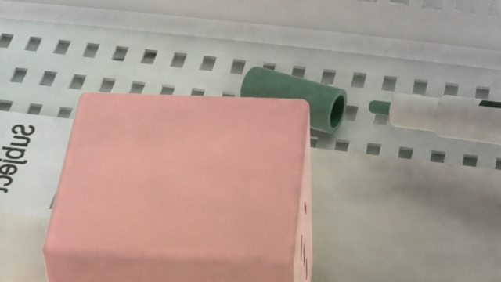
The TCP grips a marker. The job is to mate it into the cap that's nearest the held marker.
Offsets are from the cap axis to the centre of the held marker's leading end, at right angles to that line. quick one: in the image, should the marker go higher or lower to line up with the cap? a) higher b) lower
b

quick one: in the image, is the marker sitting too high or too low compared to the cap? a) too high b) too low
a

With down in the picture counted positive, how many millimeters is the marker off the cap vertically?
-4.0 mm

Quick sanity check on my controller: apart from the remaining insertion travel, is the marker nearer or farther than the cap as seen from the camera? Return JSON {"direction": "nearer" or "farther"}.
{"direction": "nearer"}

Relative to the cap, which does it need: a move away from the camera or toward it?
away

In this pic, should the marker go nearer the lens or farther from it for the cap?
Farther

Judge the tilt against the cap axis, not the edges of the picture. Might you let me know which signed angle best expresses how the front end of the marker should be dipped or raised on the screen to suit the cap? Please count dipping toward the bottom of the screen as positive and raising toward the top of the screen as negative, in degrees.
-7°

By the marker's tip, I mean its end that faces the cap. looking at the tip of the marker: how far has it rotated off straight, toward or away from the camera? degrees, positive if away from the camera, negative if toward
+3°

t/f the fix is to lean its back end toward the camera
false
